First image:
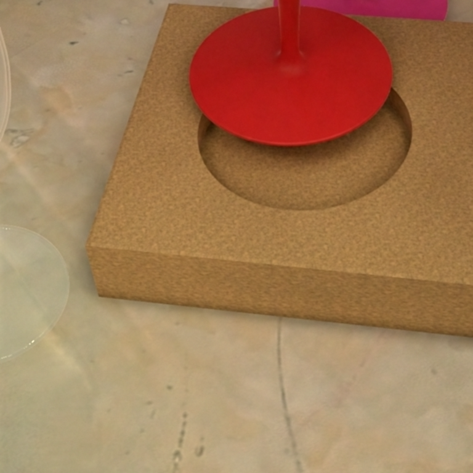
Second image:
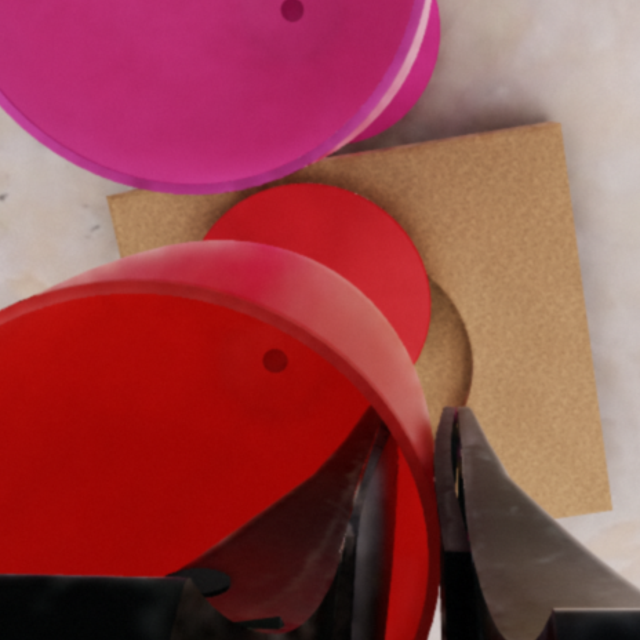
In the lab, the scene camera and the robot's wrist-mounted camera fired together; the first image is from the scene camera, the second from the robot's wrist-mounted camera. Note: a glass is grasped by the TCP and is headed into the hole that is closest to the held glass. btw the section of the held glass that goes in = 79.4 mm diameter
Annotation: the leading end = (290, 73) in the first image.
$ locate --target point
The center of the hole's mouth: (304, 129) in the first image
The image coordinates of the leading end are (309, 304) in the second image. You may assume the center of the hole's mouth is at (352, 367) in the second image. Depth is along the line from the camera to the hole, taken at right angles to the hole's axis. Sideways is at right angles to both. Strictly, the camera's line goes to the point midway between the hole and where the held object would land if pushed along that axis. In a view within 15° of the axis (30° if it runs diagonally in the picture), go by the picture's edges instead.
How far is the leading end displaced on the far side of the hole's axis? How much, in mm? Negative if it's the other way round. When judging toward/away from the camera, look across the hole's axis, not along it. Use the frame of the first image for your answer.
25.9

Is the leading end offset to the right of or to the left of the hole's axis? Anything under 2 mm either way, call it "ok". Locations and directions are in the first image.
left

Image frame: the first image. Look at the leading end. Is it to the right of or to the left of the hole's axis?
left

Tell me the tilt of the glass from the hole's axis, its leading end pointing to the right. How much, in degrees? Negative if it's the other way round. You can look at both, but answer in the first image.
-1

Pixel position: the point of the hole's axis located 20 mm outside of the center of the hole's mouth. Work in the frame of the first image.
(302, 91)

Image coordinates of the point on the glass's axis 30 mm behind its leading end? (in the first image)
(289, 14)

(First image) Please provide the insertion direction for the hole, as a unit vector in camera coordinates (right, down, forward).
[0.07, 0.64, 0.76]

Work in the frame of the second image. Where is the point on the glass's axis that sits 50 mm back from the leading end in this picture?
(284, 345)

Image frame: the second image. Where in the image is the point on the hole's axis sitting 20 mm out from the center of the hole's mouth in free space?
(344, 385)

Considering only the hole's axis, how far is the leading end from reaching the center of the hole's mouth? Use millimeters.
5.3 mm

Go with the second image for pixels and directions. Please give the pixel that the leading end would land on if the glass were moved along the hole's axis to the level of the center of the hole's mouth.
(312, 300)

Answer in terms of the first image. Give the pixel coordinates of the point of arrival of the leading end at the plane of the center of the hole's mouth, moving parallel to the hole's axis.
(290, 83)
